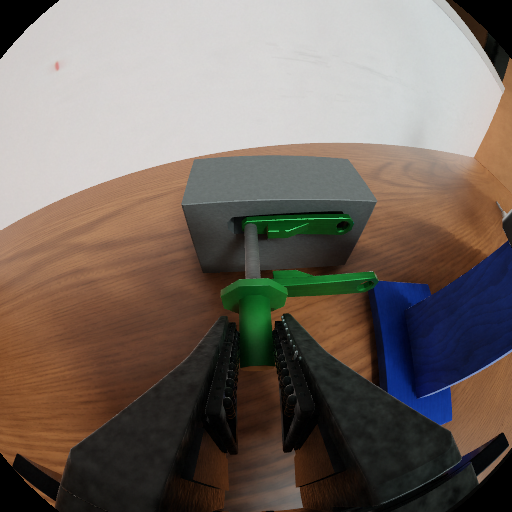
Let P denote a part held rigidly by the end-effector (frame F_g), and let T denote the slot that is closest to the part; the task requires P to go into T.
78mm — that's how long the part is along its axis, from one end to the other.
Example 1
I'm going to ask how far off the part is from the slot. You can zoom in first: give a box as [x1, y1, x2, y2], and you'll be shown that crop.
[140, 160, 410, 430]
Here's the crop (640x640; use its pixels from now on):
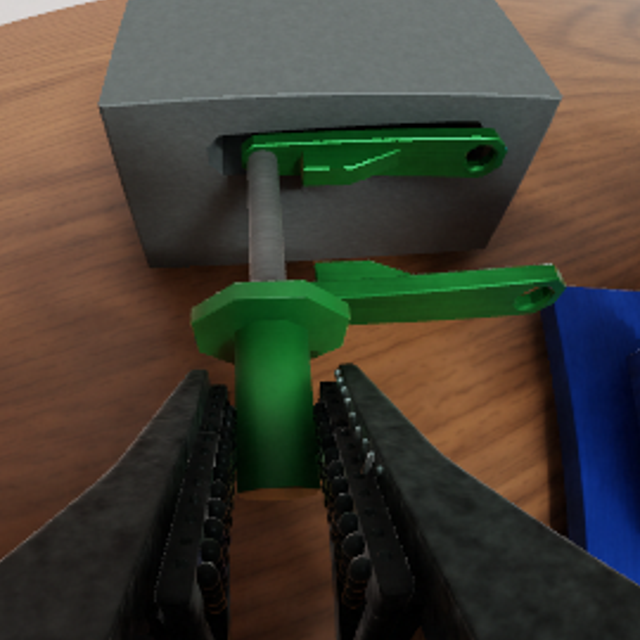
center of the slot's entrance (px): (353,150)
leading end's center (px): (377,147)
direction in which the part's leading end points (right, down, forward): [-0.05, -0.78, 0.62]
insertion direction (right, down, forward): [-0.07, -0.80, 0.60]
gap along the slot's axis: 1.3 mm
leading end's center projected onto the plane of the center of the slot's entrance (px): (376,143)
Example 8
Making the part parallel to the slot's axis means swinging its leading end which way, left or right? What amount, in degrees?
0.8° left
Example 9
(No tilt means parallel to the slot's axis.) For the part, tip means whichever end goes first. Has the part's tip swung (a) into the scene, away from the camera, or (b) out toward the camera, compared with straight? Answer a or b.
a
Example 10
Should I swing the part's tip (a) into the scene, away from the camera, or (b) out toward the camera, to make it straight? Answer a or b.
b
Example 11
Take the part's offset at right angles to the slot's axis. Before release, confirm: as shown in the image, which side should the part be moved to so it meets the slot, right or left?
Left
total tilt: 2.0°
